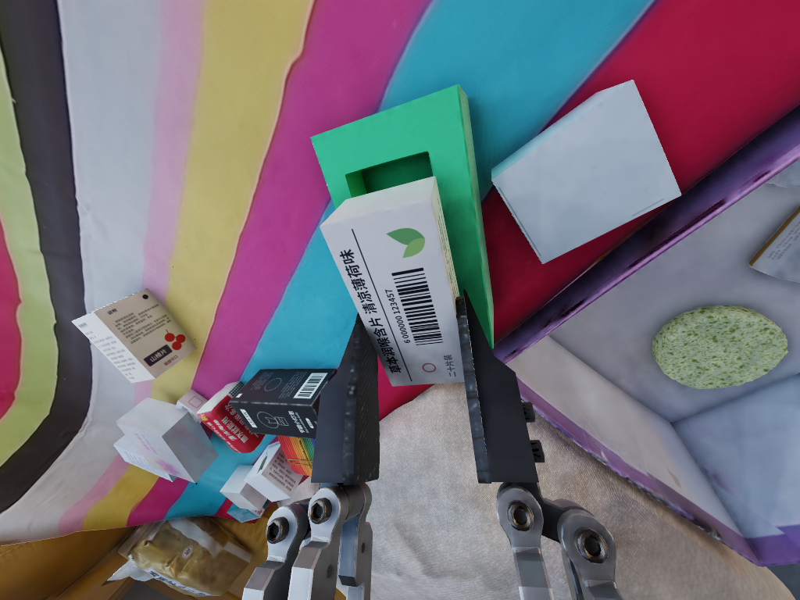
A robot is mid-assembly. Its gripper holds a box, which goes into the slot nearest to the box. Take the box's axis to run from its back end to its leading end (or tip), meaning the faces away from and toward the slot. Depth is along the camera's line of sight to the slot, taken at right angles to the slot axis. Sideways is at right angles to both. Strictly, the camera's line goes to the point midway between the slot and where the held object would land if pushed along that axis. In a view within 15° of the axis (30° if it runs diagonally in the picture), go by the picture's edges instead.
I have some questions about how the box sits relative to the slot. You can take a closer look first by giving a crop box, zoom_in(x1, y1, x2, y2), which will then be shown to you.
zoom_in(200, 40, 560, 400)
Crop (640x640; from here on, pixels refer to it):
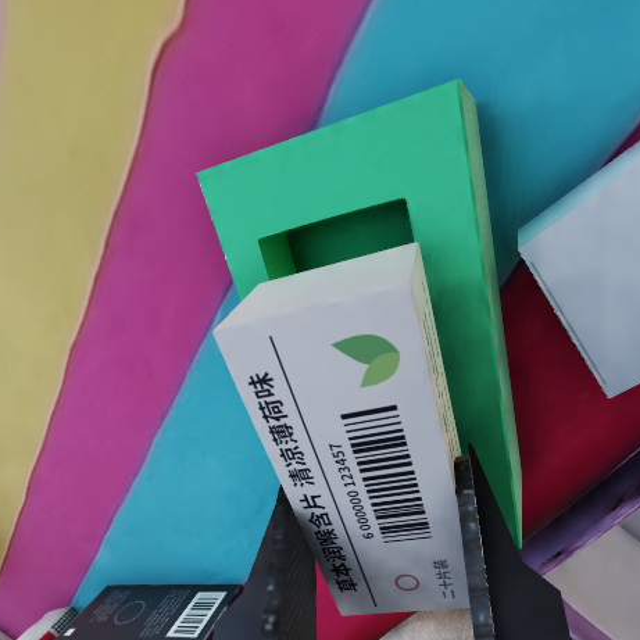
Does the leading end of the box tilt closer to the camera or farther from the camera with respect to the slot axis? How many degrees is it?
closer, 2°
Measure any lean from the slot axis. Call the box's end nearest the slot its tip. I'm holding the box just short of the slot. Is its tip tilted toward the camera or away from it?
Toward the camera.
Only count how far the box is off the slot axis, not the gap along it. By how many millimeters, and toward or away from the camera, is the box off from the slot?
3.1 mm away from the camera.
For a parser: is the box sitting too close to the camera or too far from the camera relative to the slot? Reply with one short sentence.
It is too far from the camera.
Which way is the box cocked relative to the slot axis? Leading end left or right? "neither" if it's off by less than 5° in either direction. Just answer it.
left
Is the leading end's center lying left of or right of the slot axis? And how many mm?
right, 7.0 mm
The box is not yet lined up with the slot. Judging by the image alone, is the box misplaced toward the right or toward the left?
Toward the right
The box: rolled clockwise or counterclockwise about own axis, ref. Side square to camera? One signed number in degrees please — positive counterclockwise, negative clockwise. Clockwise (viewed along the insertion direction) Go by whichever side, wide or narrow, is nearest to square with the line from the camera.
24
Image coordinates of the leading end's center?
x=381, y=420
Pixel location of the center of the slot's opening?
x=368, y=384
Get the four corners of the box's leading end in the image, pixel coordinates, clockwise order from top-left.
x=257, y=283, x=418, y=239, x=476, y=527, x=356, y=540
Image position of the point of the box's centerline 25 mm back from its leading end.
x=367, y=487
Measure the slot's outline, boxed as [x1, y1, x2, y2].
[255, 195, 464, 515]
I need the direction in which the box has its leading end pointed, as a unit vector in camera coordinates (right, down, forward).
[0.15, -0.59, 0.80]
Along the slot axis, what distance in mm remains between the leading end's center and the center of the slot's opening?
6.5 mm
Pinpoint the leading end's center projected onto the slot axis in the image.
x=361, y=395
